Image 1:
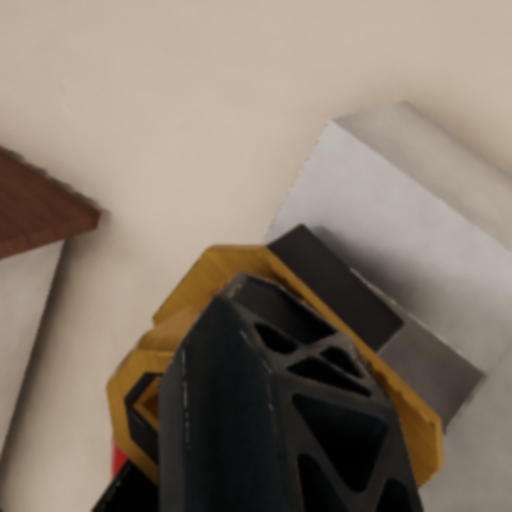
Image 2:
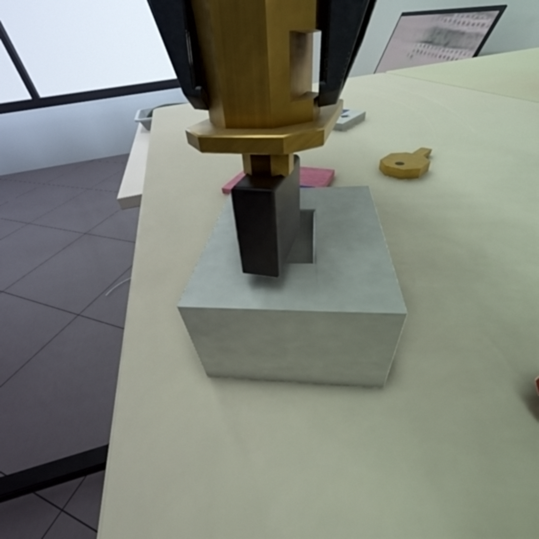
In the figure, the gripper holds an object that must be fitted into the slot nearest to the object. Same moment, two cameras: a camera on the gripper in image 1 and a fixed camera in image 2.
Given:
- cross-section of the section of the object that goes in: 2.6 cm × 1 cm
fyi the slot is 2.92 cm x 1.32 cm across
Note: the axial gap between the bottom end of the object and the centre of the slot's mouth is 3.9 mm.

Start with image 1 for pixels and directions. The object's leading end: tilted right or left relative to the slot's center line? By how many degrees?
left, 3°

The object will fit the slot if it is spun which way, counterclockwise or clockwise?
counterclockwise

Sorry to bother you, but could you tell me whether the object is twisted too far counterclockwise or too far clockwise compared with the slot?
Clockwise

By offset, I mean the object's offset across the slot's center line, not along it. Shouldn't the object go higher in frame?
No

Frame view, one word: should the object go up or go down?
down

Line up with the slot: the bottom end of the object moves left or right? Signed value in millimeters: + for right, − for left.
10.0

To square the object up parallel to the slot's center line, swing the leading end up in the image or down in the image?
down
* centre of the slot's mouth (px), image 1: (398, 351)
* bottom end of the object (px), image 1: (338, 289)
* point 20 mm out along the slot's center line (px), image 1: (350, 388)
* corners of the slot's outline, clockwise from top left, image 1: (352, 271), (486, 375), (445, 432), (316, 329)
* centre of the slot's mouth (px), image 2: (293, 233)
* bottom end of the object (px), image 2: (273, 250)
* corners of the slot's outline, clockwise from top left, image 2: (276, 210), (315, 209), (315, 262), (266, 262)
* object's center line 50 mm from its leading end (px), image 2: (259, 18)
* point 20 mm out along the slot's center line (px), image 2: (290, 173)
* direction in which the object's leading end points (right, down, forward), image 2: [0.06, 0.80, 0.59]
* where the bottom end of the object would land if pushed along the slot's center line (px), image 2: (274, 261)
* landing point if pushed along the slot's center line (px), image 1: (348, 283)

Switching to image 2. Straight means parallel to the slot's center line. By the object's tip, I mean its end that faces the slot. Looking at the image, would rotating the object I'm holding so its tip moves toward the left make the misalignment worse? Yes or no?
Yes

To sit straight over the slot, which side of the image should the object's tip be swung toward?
Right

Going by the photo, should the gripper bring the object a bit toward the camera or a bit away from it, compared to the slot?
A bit away from the camera, 13.8 mm.
